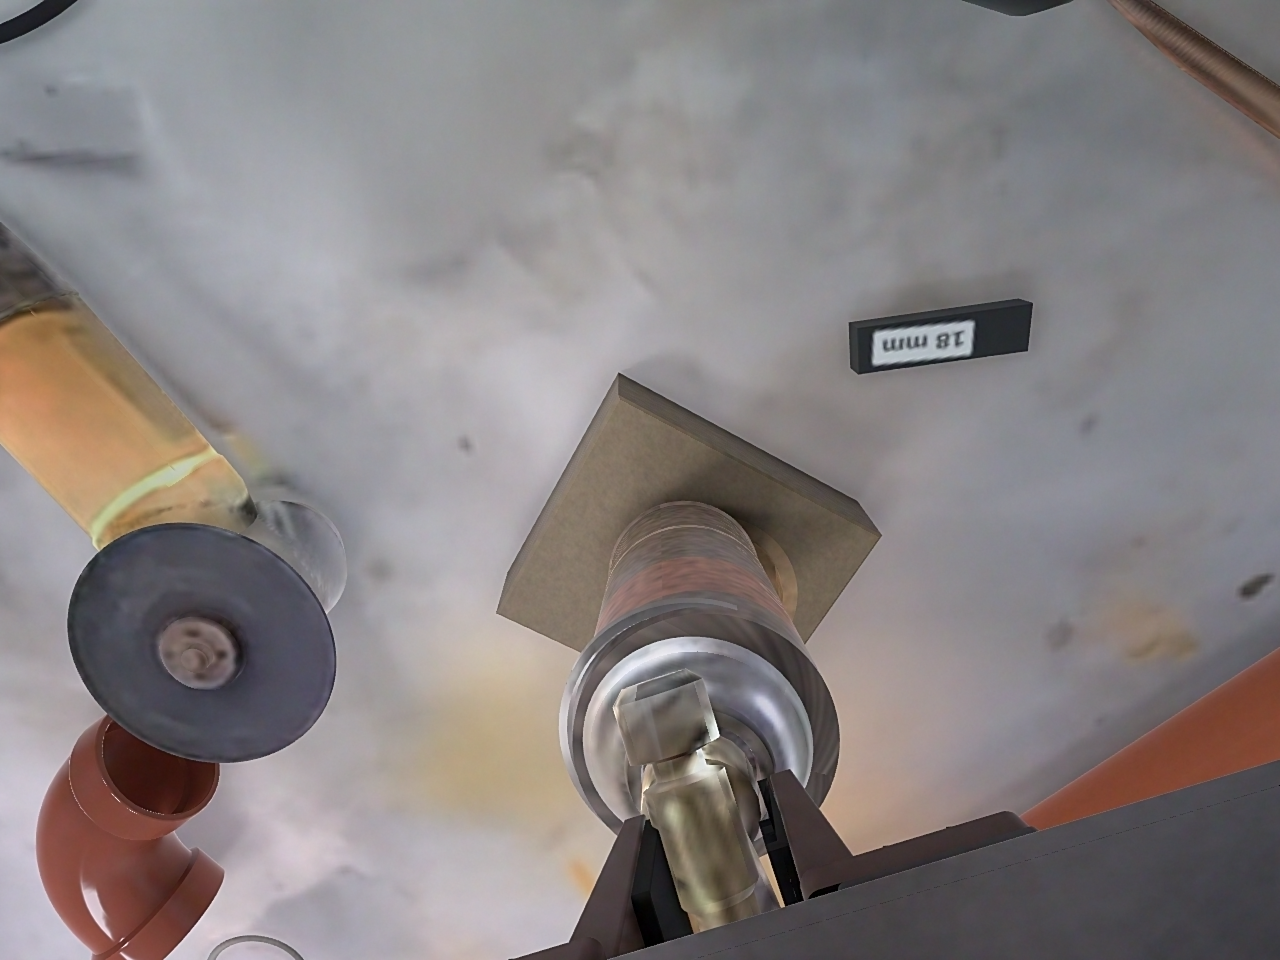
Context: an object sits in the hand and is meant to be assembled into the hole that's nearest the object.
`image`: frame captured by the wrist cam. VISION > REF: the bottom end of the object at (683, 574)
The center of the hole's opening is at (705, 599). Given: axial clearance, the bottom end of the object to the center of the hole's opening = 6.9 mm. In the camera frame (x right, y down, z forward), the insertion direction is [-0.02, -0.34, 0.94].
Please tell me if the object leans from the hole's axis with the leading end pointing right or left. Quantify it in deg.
0 degrees

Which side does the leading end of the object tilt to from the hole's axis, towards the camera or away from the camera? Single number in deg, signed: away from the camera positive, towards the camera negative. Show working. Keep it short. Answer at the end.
If it were straight, the object would be seen about 27° from end-on
It's seen about 14° from end-on
Its rear end leans 27 - 14 = 13° towards the camera, so its leading end points away from the camera
So: 13

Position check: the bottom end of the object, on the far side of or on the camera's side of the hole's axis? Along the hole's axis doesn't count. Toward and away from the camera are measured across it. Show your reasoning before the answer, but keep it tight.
Leading end at (683, 574), hole at (705, 599)
Gap along the axis ≈ 6.9 mm
Pushed straight in, it lands at (682, 567)
Its miss has a component of 35.6 px towards the camera
Scale that way ≈ 1.98 px/mm
Offset = 35.6 / 1.98 = 18.0 mm
So: camera's side
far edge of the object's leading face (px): (696, 646)
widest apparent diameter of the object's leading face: 150 px
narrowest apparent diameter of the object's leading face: 146 px
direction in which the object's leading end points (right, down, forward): [0.02, -0.13, 0.99]
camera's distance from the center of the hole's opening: 38.7 cm
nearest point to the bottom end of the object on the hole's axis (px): (707, 607)
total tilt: 13 degrees
